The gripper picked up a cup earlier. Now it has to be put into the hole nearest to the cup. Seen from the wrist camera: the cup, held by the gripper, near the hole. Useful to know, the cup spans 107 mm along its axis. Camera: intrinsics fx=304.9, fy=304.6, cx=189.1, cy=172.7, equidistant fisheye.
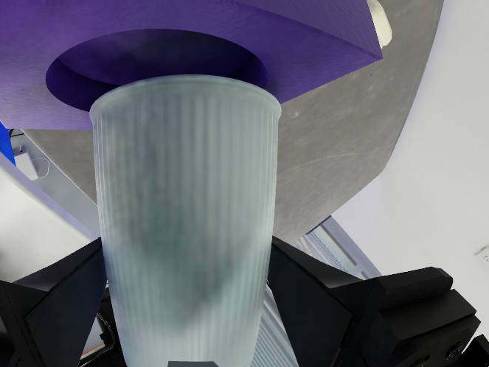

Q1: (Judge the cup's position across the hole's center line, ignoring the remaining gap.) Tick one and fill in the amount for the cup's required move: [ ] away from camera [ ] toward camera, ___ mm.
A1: Toward camera, 13 mm

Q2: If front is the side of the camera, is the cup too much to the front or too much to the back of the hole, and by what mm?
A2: Too much to the back, 13 mm.

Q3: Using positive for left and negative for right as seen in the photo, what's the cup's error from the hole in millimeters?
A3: -12 mm

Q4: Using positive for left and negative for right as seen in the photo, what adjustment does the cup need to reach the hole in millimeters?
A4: +12 mm

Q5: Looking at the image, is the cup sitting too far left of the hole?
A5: No

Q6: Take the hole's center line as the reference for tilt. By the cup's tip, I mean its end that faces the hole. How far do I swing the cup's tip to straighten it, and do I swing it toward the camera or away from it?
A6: 3°, toward the camera
